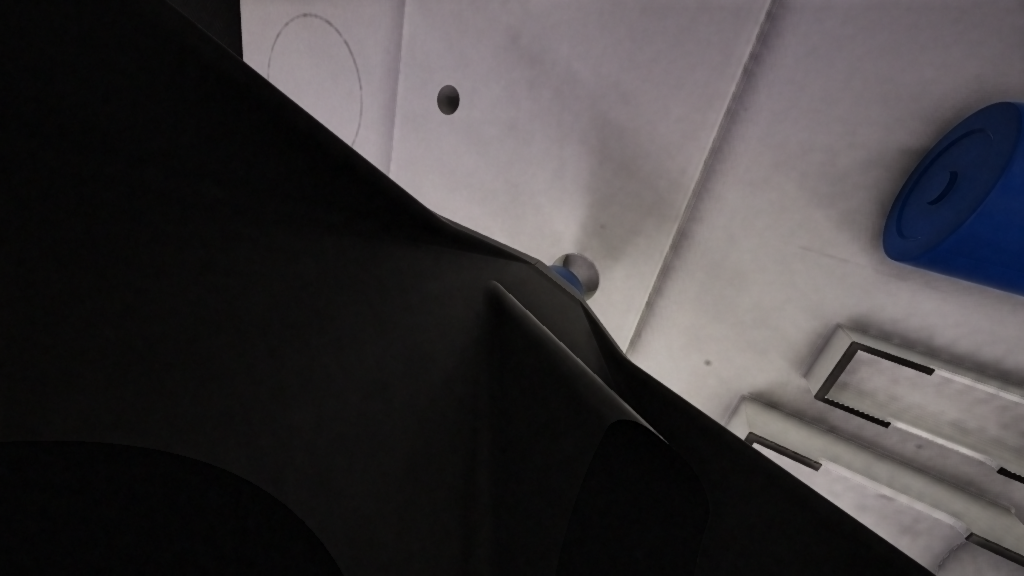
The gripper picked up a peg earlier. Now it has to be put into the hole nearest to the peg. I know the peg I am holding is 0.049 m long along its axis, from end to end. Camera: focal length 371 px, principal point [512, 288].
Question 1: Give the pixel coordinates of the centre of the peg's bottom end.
[554, 294]

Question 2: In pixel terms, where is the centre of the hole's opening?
[573, 278]

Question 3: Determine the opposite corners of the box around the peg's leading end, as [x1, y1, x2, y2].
[525, 265, 584, 324]

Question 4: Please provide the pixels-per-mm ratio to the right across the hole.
3.0

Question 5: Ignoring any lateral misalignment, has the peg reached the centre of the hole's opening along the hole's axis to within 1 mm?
no

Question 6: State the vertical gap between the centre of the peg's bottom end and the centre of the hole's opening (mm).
24.9

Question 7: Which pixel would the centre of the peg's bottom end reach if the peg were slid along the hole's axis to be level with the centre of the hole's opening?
[580, 273]

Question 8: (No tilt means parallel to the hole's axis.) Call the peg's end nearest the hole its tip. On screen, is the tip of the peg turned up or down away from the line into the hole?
down

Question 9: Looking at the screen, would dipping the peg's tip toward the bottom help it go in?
No

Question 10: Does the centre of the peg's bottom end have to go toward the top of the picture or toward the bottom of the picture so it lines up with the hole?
down

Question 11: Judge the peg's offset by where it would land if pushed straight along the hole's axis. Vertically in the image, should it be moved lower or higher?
Lower

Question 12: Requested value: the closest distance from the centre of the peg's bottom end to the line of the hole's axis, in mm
3.2
